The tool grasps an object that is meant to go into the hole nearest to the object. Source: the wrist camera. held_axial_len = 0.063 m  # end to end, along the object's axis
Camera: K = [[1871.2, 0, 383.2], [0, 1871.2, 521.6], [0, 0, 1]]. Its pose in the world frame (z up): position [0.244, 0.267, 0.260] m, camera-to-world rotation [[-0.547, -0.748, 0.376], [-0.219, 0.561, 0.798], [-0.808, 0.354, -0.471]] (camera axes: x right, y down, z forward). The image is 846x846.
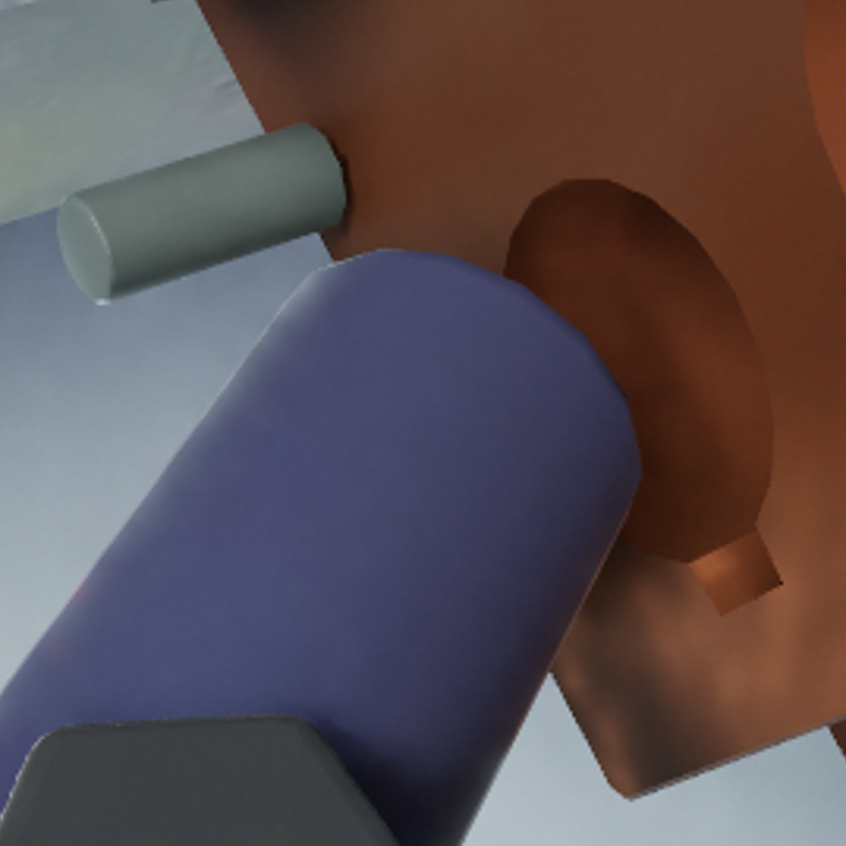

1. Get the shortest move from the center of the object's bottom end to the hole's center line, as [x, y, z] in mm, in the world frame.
[-5.6, -0.6, 0.0]
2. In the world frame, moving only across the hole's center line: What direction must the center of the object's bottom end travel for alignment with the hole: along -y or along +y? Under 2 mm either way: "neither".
neither
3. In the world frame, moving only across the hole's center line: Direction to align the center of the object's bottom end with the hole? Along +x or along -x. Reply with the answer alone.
-x
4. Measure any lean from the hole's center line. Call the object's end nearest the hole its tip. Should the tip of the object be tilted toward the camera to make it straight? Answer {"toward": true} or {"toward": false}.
{"toward": true}
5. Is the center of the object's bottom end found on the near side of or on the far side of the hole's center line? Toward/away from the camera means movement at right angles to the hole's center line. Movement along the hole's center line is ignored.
Far side
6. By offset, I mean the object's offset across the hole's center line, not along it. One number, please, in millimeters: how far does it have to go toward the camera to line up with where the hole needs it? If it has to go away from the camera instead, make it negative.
+3.0 mm
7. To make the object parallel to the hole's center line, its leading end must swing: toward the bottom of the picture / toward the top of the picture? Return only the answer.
Down
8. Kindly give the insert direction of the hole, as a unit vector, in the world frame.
[0.00, 0.00, -1.00]
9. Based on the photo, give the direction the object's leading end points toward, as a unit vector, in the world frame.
[0.51, -0.01, -0.86]
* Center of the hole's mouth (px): (641, 398)
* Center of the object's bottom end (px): (452, 406)
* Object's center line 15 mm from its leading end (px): (360, 555)
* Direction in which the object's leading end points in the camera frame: [0.42, -0.69, 0.59]
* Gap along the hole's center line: 13.2 mm
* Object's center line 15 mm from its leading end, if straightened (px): (274, 479)
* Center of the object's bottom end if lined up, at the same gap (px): (499, 460)
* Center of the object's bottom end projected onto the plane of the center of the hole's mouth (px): (593, 348)
